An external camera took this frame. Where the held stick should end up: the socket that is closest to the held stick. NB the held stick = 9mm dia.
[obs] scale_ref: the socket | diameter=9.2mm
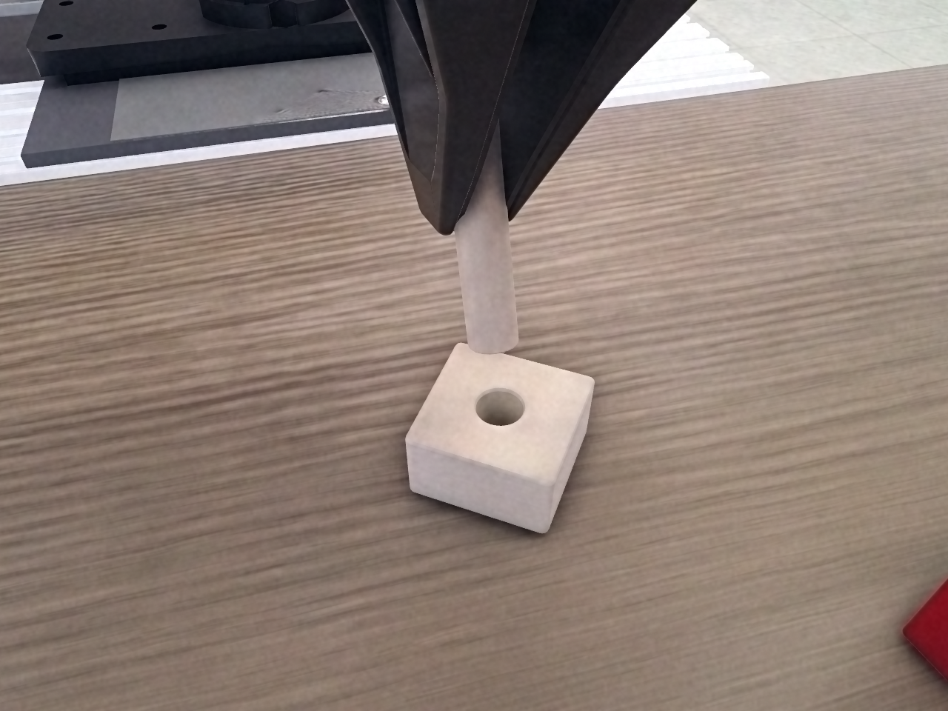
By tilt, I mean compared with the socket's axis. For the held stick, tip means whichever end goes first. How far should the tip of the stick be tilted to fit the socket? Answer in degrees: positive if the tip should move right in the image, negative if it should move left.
-7°

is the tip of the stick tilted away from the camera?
no

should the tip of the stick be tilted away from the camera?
yes

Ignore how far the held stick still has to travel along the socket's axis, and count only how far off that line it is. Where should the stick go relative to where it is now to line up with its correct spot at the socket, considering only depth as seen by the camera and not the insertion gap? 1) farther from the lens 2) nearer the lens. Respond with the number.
1

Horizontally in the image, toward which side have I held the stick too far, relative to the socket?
The left.

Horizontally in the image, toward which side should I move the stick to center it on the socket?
The right.
